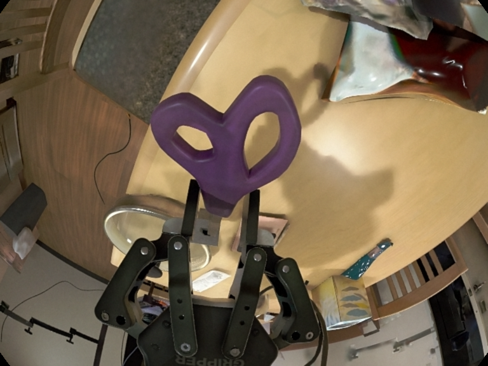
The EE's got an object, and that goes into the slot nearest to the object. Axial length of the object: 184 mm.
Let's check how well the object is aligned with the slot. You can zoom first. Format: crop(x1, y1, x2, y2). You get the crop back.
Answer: crop(160, 180, 260, 280)
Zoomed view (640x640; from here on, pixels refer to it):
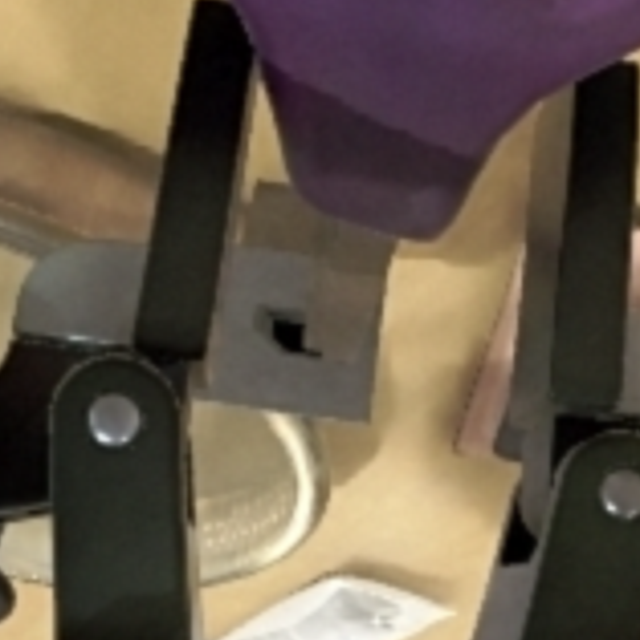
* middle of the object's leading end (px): (330, 354)
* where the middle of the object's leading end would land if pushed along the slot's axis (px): (331, 356)
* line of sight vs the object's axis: 18°
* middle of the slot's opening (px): (301, 333)

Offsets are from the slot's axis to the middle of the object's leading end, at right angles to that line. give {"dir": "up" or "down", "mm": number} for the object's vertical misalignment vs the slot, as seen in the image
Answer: {"dir": "down", "mm": 4.0}

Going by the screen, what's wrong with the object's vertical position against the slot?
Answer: It's low
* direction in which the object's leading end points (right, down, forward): [-0.19, 0.53, 0.83]

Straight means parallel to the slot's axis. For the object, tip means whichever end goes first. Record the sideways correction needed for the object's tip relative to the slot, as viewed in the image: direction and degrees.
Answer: Right, 4°

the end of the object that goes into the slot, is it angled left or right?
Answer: left

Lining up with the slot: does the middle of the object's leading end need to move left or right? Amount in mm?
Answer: left, 5.6 mm

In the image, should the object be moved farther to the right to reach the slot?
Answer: No
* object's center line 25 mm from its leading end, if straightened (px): (326, 346)

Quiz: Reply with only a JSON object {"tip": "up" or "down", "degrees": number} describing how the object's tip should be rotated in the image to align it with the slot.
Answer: {"tip": "up", "degrees": 15}

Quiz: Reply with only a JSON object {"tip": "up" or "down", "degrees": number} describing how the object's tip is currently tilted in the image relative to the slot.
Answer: {"tip": "down", "degrees": 15}
